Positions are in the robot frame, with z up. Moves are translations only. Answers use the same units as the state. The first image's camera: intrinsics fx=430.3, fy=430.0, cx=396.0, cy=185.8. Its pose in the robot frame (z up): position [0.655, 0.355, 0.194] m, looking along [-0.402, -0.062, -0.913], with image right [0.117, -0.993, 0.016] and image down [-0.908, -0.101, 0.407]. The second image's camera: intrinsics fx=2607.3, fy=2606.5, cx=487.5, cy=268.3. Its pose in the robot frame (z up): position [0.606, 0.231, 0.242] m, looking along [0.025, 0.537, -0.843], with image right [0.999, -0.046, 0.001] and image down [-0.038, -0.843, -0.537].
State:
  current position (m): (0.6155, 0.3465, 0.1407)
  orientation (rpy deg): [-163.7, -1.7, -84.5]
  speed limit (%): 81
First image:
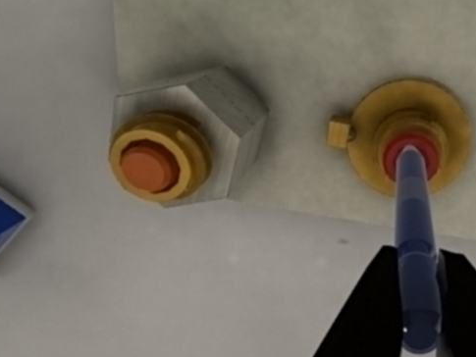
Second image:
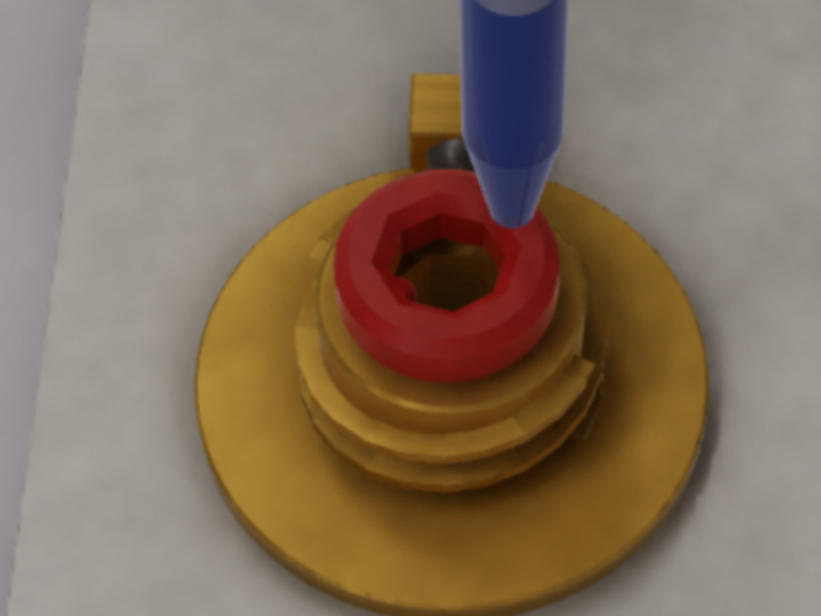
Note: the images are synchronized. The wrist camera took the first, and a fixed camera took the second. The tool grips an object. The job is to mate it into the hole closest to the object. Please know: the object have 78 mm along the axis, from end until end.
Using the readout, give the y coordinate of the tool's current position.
0.3465
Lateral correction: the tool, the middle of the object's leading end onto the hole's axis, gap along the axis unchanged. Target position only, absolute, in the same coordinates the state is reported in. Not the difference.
(0.6102, 0.3452, 0.1407)
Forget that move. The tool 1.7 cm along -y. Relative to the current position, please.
(0.0000, -0.0170, 0.0000)
